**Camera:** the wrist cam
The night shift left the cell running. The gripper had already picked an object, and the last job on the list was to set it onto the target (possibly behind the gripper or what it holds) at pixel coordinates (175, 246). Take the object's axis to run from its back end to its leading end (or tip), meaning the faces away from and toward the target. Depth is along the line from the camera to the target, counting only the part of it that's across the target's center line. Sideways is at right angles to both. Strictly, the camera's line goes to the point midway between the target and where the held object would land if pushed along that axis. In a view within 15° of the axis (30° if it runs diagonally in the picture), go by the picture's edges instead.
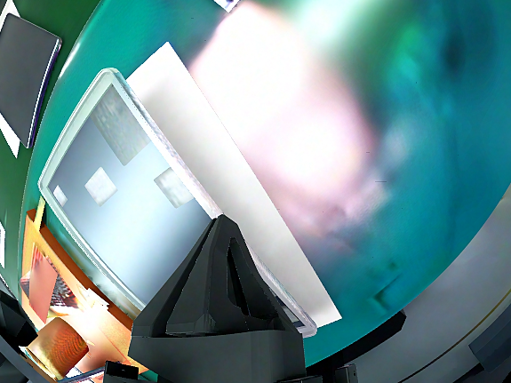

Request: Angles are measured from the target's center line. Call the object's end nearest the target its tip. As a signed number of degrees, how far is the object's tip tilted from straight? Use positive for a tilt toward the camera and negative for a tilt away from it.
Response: +10°
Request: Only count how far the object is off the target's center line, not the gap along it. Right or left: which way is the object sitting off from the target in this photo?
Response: left
